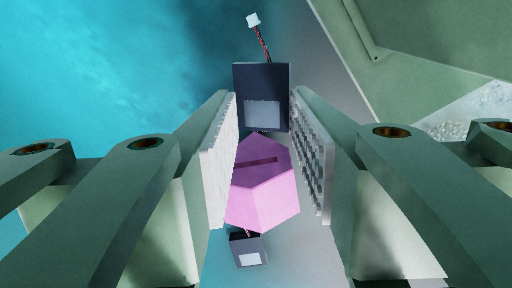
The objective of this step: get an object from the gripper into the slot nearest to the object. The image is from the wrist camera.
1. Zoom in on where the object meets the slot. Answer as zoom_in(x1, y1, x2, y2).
zoom_in(160, 0, 400, 240)
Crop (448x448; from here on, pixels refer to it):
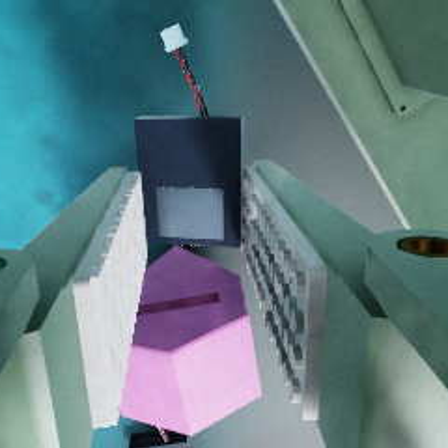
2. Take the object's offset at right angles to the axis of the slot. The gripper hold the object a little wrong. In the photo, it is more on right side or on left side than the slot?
Right side
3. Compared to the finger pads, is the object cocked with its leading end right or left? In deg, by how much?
0°
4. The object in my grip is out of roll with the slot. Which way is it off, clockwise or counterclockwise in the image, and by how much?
Clockwise, by 14°.
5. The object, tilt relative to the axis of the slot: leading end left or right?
Left
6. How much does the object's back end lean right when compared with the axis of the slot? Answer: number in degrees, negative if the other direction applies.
+9
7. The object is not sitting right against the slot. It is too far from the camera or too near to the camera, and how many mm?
Too near to the camera, by 3.0 mm.
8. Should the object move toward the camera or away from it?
away
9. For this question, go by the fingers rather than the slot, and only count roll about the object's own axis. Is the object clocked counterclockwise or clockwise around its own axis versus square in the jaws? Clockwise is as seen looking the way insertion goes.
Clockwise
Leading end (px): [193, 242]
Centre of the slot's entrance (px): [172, 304]
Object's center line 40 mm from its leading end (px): [186, 71]
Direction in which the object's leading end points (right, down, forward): [0.05, 0.90, 0.43]
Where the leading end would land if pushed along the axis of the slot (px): [205, 303]
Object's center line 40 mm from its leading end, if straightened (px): [159, 75]
